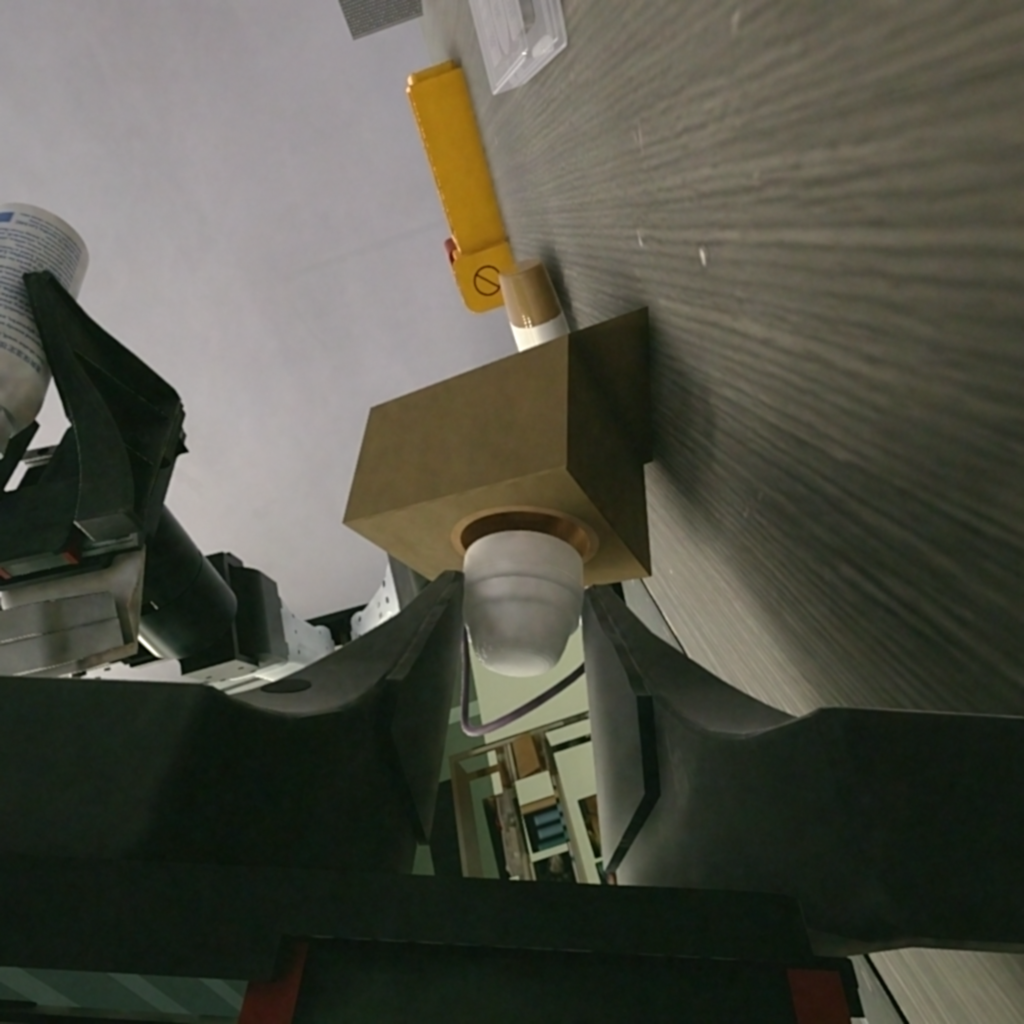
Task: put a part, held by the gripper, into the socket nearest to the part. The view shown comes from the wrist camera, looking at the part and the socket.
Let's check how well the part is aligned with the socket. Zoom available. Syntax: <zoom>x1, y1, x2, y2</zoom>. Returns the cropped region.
<zoom>380, 500, 640, 760</zoom>
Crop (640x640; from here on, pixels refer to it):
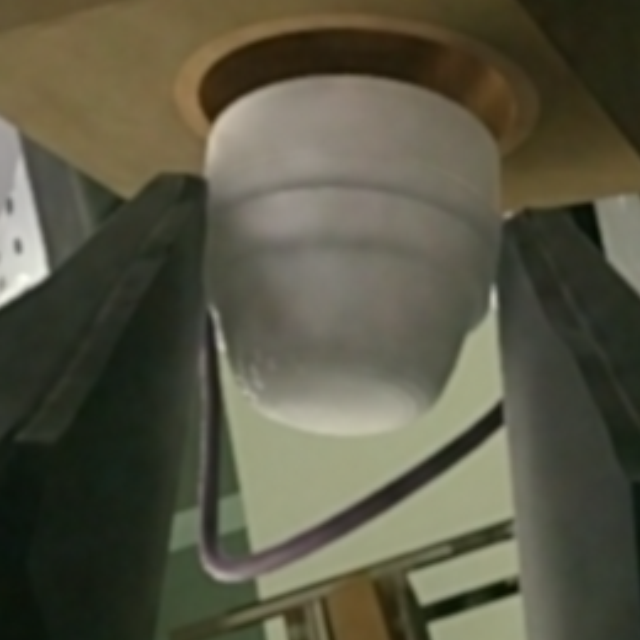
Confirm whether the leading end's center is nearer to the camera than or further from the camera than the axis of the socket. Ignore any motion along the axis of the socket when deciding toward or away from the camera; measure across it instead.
Further
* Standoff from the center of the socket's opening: 4.6 mm
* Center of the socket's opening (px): x=355, y=108
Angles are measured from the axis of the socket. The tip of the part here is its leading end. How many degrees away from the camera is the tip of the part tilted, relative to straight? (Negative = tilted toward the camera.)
7°
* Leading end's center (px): x=353, y=157
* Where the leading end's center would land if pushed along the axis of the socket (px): x=355, y=122
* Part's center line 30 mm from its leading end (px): x=338, y=405
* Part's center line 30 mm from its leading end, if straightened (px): x=339, y=416
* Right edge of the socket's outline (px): x=515, y=117
